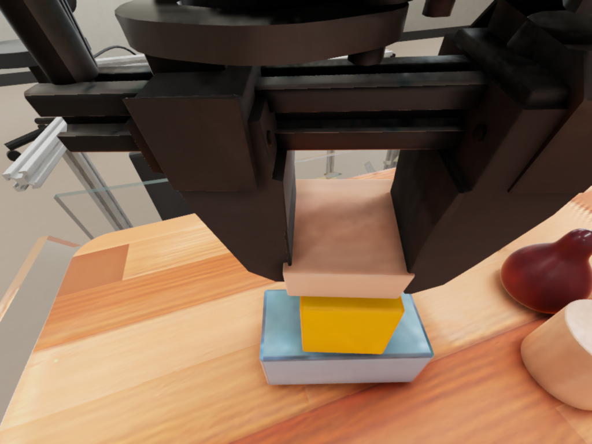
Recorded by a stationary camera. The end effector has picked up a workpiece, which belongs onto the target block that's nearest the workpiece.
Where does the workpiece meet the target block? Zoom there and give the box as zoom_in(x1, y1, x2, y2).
zoom_in(190, 160, 410, 380)
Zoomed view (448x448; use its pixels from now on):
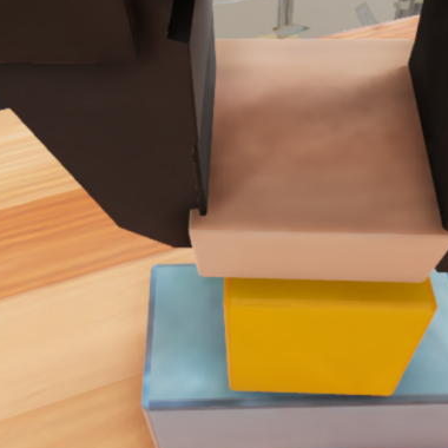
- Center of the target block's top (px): (319, 215)
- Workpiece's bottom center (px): (304, 181)
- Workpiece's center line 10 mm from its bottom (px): (311, 143)
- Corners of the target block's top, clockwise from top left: (227, 145), (396, 146), (442, 309), (221, 304)
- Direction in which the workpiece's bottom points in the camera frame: [0.05, 0.58, 0.81]
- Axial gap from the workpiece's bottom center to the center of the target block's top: 5.1 mm
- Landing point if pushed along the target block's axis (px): (302, 203)
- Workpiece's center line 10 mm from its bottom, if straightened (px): (310, 132)
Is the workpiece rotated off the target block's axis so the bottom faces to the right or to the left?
Left
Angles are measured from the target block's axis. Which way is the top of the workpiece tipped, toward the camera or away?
toward
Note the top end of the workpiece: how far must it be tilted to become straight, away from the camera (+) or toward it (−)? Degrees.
11°
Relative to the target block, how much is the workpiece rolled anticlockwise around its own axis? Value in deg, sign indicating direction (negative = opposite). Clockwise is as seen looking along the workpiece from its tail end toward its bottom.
-1
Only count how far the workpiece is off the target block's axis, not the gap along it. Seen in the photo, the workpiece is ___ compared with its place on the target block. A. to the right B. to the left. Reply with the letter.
B
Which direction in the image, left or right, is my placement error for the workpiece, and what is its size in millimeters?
Left, 2.8 mm
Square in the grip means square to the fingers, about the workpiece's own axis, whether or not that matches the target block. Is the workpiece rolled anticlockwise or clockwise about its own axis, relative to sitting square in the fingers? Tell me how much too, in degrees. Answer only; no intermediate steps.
0 degrees
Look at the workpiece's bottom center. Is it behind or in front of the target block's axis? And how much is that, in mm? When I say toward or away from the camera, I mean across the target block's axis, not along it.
1.7 mm behind
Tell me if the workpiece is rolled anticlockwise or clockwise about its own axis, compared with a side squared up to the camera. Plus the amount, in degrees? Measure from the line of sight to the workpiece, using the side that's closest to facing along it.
11 degrees anticlockwise
